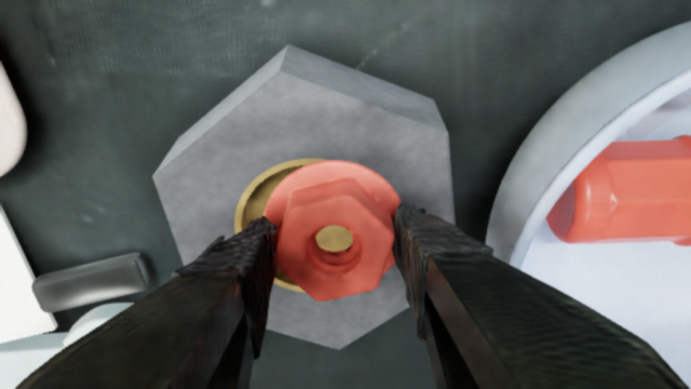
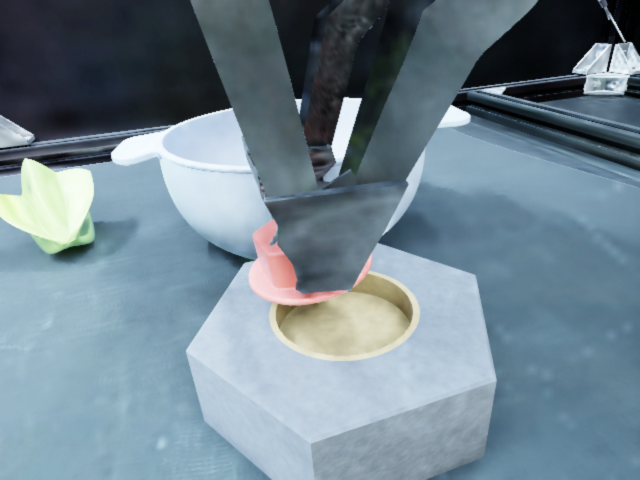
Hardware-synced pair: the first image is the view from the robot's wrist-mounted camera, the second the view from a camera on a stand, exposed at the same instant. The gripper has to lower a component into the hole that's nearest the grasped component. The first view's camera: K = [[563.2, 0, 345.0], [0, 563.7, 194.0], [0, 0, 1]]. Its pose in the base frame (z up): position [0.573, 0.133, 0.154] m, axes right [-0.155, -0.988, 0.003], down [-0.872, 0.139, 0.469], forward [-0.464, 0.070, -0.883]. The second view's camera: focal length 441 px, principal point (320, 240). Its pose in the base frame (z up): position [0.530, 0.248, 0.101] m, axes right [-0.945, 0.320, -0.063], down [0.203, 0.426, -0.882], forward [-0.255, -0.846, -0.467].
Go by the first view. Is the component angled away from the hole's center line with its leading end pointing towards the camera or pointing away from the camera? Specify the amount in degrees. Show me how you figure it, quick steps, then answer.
Leading end at (334, 226)
10 mm back along its center line: (334, 245)
If it were straight, that would be at (334, 249)
The difference has a component of 4.3 px towards the camera
At about 3.72 px/mm, that's 4.3 / 3.72 = 1.2 mm
Its tail end leans asin(1.2 / 10) = 7° that way, so its leading end points away from the camera
Answer: 7° away

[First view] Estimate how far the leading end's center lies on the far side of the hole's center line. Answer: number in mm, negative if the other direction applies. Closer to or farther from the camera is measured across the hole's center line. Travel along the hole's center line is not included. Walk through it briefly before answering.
The first view: leading end at (334, 226), hole at (313, 230)
The second view: leading end at (310, 267), hole at (343, 307)
Let g be the gap along the axis, d the offset away from the first view's camera, and s the offset to the right in the first view
s ≈ 5.4 mm
In the first view it looks -1.2 mm out along the axis: 0.53 g + 0.85 d - 0.03 s = -1.2
In the second view it looks 11.4 mm out along the axis: 0.8 g + 0.07 d + 0.59 s = 11.4
Solving: g = 11.0 mm, d = -8.1 mm
Answer: -8.1
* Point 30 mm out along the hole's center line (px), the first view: (306, 302)
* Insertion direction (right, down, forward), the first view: [0.00, -0.47, 0.88]
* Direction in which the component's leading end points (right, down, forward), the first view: [-0.01, -0.36, 0.93]
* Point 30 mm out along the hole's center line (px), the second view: (338, 210)
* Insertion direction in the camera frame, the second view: [0.06, 0.88, 0.47]
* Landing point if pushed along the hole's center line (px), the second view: (313, 300)
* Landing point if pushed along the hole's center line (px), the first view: (335, 204)
